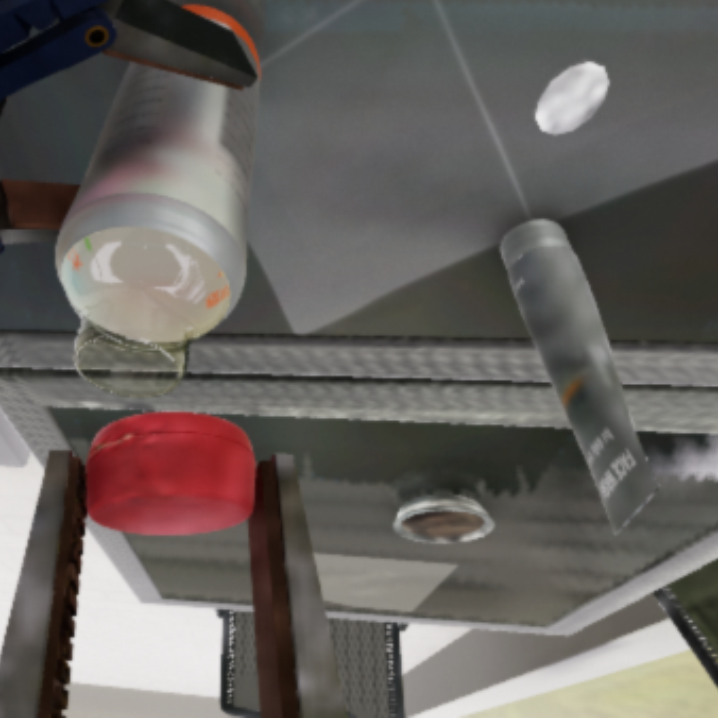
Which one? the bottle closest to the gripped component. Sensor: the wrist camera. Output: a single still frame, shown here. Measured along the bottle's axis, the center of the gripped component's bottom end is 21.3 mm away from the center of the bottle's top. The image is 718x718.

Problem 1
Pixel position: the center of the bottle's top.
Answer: (128, 369)
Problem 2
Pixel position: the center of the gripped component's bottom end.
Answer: (172, 441)
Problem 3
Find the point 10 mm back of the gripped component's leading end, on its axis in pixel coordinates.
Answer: (171, 482)
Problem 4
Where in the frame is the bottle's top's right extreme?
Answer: (182, 379)
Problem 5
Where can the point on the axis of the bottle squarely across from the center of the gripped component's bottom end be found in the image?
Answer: (111, 440)
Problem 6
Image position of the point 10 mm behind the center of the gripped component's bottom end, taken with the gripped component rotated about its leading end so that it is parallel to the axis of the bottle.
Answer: (166, 480)
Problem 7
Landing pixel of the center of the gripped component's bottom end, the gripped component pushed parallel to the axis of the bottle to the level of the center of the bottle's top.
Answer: (183, 368)
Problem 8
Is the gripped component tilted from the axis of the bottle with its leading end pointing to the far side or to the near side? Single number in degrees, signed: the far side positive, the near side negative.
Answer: -4
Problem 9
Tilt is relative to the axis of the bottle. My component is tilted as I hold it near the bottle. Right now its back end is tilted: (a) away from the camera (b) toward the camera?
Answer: a
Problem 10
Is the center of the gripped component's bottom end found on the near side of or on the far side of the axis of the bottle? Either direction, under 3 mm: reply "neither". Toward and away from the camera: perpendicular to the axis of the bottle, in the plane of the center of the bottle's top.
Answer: Near side
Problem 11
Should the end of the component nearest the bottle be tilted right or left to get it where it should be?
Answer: right
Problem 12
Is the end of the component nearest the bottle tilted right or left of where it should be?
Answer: left
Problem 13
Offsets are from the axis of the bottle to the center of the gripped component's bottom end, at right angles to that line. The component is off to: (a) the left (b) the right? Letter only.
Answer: b
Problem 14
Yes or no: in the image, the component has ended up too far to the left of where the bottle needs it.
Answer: No
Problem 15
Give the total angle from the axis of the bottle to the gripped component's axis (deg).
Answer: 9
